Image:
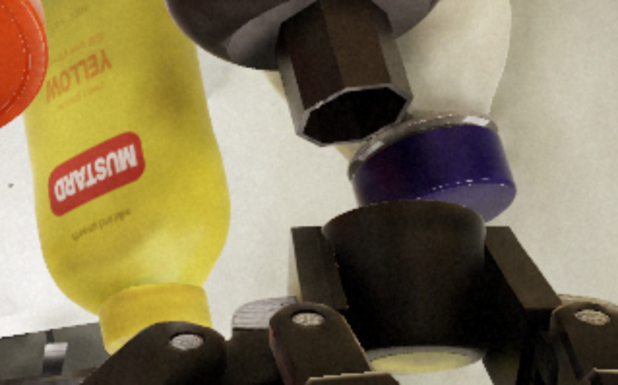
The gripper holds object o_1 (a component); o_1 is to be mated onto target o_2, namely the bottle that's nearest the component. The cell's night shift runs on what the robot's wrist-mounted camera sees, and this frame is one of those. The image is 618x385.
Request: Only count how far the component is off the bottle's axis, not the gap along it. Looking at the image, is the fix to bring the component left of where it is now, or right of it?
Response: The fix is to bring it left.

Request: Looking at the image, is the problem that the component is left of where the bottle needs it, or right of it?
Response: It's right of it.

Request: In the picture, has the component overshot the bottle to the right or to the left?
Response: It has overshot to the right.

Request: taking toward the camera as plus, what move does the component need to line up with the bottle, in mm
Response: -8 mm

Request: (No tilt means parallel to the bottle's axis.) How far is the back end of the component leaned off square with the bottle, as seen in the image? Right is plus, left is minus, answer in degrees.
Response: -11.5°

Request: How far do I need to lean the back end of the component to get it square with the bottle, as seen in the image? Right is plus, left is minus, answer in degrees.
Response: 11.5°
